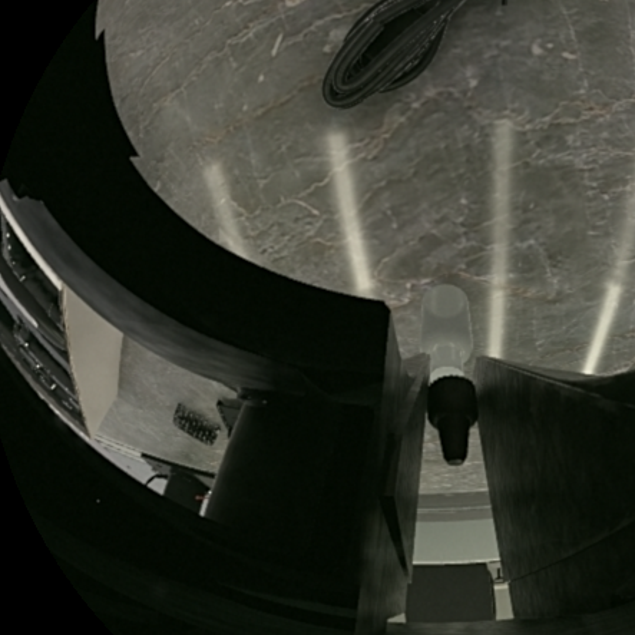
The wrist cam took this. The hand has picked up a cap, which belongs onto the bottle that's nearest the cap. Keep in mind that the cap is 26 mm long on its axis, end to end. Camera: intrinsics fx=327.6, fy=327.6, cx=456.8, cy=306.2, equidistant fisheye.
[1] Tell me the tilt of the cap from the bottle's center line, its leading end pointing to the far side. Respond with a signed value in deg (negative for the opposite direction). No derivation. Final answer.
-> 0

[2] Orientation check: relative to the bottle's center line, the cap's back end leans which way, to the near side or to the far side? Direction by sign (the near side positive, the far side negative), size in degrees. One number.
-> 0

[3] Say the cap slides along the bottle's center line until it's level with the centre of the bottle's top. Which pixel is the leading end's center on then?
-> [450, 369]

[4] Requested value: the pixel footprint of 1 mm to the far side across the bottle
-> 1.8

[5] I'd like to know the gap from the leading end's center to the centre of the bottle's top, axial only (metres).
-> 0.0087

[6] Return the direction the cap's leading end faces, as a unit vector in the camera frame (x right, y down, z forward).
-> [-0.05, -0.62, 0.78]

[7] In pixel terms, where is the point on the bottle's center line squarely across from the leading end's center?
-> [447, 398]

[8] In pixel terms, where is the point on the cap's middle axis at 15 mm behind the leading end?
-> [453, 430]

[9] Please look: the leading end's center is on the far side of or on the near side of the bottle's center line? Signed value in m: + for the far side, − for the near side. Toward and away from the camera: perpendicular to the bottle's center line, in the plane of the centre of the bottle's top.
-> -0.0044

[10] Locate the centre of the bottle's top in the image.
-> [447, 377]

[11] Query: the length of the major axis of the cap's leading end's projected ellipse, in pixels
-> 48

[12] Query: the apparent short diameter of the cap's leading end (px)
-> 29

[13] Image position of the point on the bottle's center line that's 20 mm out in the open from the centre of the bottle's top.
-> [448, 427]

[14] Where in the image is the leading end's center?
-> [451, 389]
